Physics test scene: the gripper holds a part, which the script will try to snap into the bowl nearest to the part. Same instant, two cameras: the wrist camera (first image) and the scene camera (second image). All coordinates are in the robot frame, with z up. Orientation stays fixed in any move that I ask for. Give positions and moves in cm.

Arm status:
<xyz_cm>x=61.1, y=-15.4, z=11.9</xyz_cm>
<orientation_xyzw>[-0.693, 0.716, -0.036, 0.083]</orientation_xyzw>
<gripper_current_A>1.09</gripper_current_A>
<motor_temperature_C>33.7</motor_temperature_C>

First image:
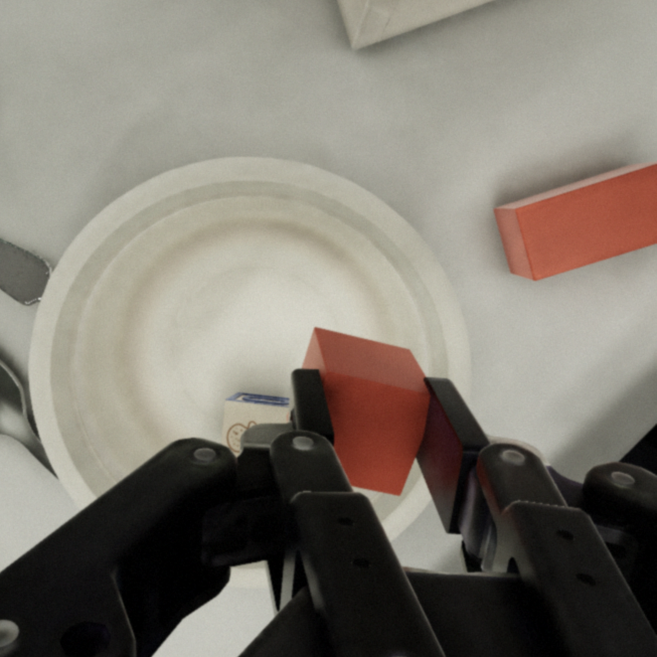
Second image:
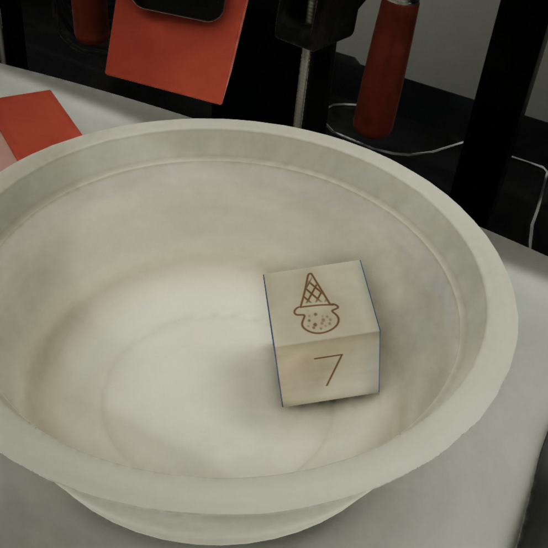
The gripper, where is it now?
x=61.1, y=-15.4, z=11.9

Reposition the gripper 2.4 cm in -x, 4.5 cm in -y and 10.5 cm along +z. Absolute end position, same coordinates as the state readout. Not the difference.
x=58.7, y=-19.9, z=22.4
